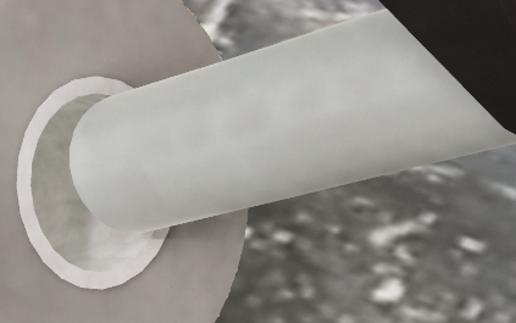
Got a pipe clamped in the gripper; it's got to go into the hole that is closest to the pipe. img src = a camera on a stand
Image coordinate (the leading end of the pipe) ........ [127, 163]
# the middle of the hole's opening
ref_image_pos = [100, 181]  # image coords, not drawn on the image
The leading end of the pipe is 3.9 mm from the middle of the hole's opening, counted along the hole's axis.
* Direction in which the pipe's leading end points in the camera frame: [-0.66, 0.15, 0.74]
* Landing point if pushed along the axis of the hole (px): [108, 164]
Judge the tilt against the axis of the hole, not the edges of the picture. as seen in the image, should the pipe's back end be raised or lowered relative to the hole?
it should be lowered.
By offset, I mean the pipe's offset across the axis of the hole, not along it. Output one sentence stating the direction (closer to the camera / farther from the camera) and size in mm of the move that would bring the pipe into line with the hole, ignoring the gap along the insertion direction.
Move it 1.9 mm closer to the camera.
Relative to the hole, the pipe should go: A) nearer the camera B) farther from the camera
A
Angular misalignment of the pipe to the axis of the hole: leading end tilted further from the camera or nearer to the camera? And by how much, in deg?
5 degrees further
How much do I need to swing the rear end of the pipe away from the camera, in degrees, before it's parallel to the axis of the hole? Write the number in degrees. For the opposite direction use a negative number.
5
